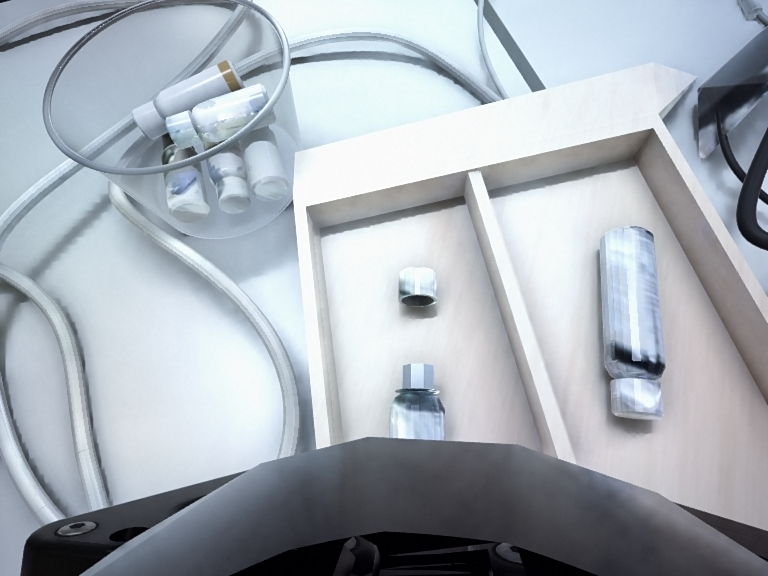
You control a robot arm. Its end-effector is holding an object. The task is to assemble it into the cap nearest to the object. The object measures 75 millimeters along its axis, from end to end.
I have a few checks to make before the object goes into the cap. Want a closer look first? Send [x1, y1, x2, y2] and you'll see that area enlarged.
[270, 210, 530, 470]
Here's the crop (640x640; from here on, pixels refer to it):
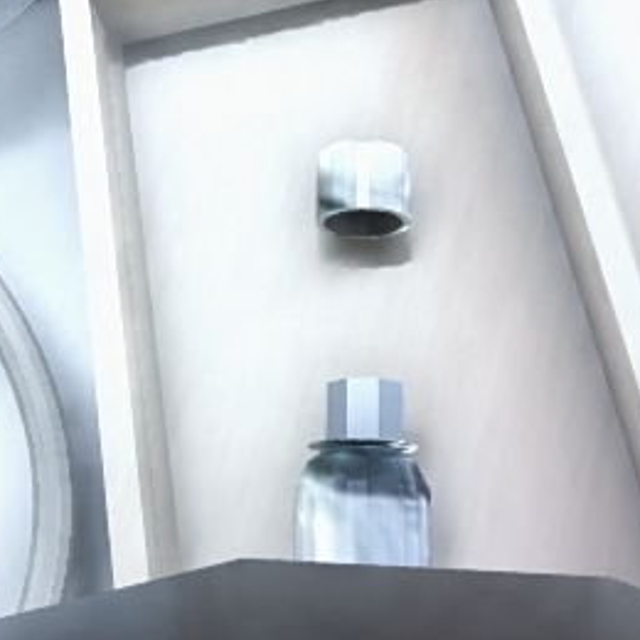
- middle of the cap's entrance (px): (363, 223)
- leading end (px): (365, 386)
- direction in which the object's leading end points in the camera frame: [0.02, -0.92, 0.38]
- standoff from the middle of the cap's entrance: 32 mm
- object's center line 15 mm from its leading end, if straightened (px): (365, 479)
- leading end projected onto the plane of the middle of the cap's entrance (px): (364, 206)

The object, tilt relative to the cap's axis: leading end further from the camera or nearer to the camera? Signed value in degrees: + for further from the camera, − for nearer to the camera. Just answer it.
1.4

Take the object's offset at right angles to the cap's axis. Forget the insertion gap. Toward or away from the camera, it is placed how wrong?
Too much toward the camera

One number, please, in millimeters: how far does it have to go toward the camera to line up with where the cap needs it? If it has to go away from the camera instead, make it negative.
-9 mm
